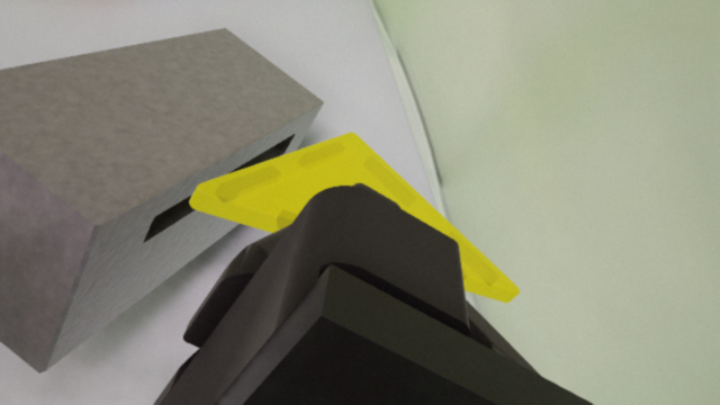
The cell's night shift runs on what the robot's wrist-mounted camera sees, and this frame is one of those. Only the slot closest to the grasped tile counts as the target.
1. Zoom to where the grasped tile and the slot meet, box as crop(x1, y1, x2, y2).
crop(50, 0, 400, 350)
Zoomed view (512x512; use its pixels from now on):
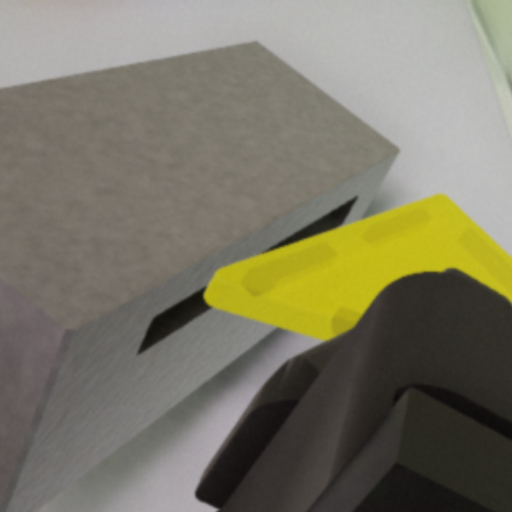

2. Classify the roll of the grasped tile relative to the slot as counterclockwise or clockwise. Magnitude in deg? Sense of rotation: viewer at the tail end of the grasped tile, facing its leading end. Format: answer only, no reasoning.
clockwise, 1°

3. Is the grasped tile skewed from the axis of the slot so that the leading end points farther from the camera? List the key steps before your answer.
If it were straight, the grasped tile would be seen about 78° from end-on
It's seen about 72° from end-on
Its tail end leans 78 - 72 = 6° closer to the camera, so its leading end points farther from the camera
Answer: yes

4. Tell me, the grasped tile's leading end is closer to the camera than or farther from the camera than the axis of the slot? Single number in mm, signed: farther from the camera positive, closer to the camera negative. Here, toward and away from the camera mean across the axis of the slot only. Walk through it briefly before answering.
Leading end at (344, 232), slot at (267, 261)
Gap along the axis ≈ 13.1 mm
Pushed straight in, it lands at (288, 190)
Its miss has a component of 27.4 px closer to the camera
Scale that way ≈ 1.44 px/mm
Offset = 27.4 / 1.44 = 19.0 mm
Answer: -19.0

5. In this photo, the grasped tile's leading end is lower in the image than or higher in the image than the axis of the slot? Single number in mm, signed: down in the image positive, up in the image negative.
-13.3

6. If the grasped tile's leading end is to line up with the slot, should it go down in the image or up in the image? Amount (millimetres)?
down, 13.3 mm

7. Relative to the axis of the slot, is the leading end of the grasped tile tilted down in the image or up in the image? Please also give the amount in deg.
up, 7°
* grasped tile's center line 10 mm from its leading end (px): (381, 270)
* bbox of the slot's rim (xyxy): [135, 194, 359, 356]
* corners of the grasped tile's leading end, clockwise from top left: (211, 269), (442, 190), (429, 209), (197, 295)
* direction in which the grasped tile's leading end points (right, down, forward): [-0.71, -0.69, 0.16]
